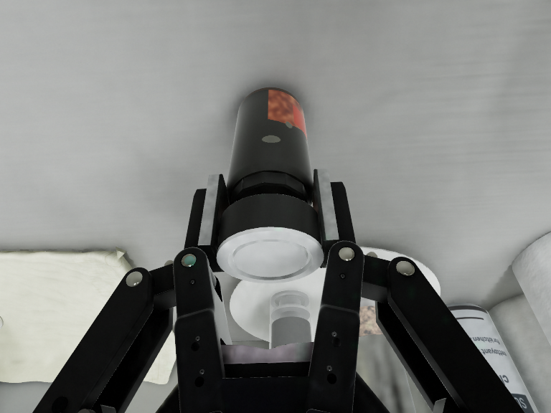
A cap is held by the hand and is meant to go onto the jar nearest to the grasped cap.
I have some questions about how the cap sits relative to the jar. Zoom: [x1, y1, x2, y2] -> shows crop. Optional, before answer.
[180, 110, 360, 290]
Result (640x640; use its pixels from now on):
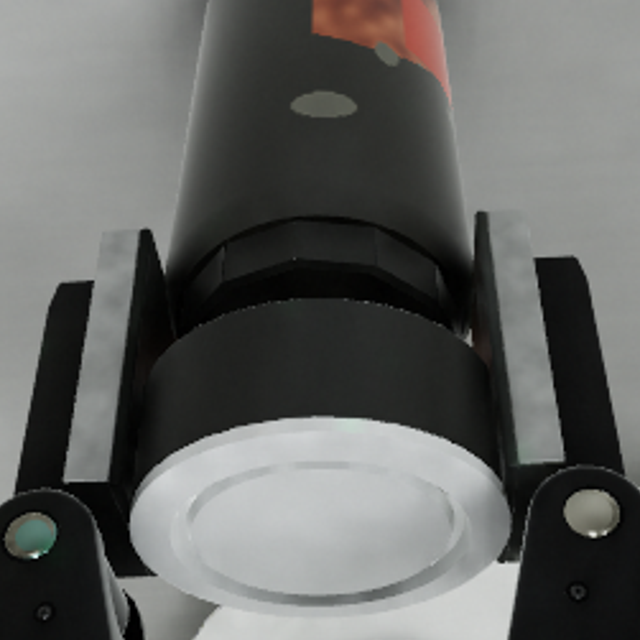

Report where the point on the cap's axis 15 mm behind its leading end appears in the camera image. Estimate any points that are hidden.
(320, 524)

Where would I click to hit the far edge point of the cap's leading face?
(318, 501)

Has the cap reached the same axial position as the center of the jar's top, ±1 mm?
No

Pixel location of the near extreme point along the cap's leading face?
(321, 296)

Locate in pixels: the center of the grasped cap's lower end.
(319, 411)

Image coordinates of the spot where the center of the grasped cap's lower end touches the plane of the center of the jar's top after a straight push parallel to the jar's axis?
(320, 356)

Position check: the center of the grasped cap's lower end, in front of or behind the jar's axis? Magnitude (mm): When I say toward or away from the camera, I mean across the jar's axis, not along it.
In front, 1.8 mm

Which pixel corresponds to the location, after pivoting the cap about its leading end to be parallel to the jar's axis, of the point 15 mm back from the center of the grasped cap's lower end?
(318, 516)

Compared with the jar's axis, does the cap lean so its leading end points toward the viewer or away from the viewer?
Toward

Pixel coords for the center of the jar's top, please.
(319, 366)
